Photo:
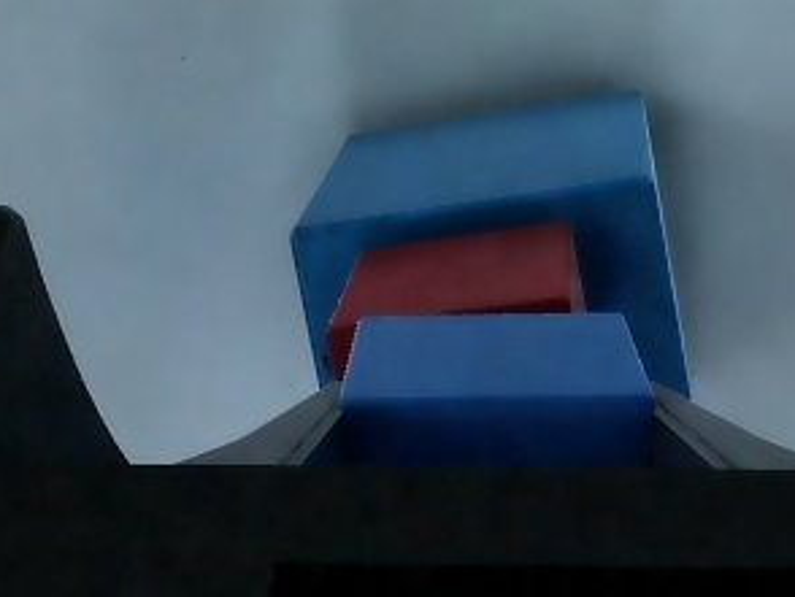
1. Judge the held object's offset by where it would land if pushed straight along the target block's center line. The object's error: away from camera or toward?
Toward the camera.
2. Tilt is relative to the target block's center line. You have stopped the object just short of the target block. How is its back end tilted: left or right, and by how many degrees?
Right, 4°
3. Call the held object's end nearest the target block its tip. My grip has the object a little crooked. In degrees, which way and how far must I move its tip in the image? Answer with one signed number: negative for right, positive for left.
-4°
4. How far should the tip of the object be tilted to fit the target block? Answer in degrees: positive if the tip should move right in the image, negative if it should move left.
+4°
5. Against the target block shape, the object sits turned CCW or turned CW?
CW
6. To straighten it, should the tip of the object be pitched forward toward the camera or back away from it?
The tip should be pitched forward toward the camera.
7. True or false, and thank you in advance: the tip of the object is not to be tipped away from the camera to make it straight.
True
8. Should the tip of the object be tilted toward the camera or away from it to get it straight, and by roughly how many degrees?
Toward the camera, 7°
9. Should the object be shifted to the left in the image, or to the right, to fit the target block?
It should be shifted to the left.
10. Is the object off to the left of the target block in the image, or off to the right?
It's off to the right.
